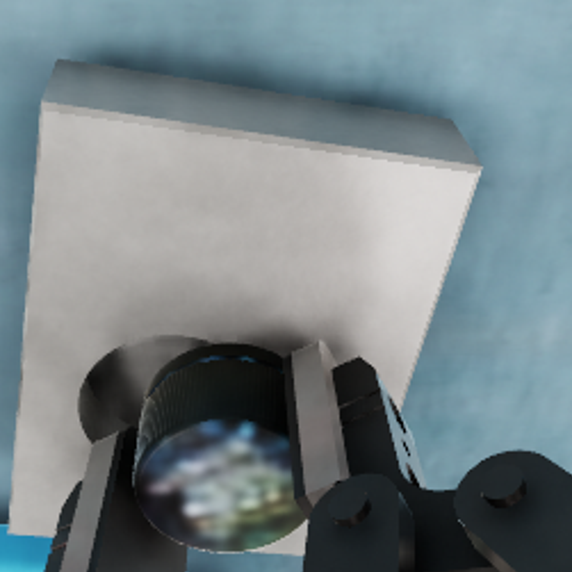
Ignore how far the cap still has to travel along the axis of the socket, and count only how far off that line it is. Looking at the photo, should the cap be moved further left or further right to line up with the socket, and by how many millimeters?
Further left, 9.7 mm
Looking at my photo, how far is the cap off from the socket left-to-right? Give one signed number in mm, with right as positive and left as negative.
+9.7 mm
